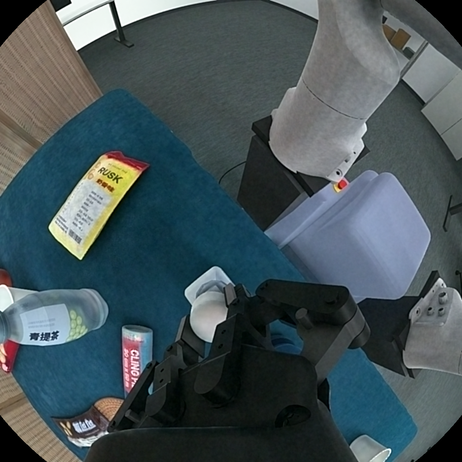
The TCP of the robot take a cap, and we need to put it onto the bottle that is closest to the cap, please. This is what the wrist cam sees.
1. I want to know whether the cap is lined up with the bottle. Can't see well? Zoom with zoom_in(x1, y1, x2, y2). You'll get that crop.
zoom_in(160, 250, 280, 370)
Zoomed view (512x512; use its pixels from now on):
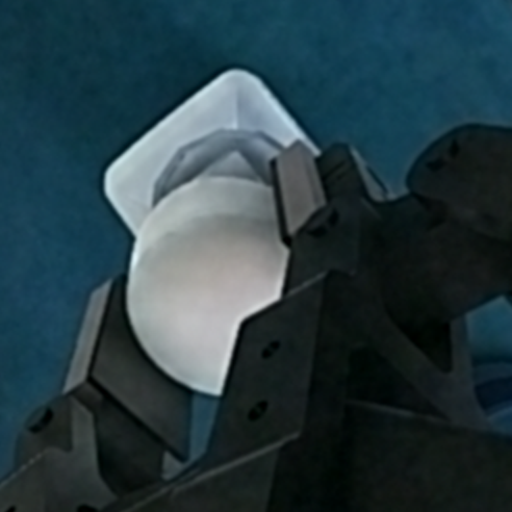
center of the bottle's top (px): (235, 214)
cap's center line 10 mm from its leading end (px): (230, 295)
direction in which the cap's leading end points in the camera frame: [-0.09, -0.11, 0.99]
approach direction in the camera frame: [-0.06, 0.22, 0.97]

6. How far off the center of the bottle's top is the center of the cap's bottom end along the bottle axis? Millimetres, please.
Hard to tell when looking along the axis: probably 0 to 15 mm. A look from the side would settle it.
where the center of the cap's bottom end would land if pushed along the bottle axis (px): (230, 262)

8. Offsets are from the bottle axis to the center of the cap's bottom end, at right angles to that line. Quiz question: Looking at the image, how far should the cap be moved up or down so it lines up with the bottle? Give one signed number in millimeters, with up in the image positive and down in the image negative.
+9.1 mm

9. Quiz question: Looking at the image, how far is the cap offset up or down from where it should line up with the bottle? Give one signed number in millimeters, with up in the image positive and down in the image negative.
-9.1 mm

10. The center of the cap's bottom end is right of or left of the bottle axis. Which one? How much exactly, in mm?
0.9 mm left

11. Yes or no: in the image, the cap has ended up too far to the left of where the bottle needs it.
Yes

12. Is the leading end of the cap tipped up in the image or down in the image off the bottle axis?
up
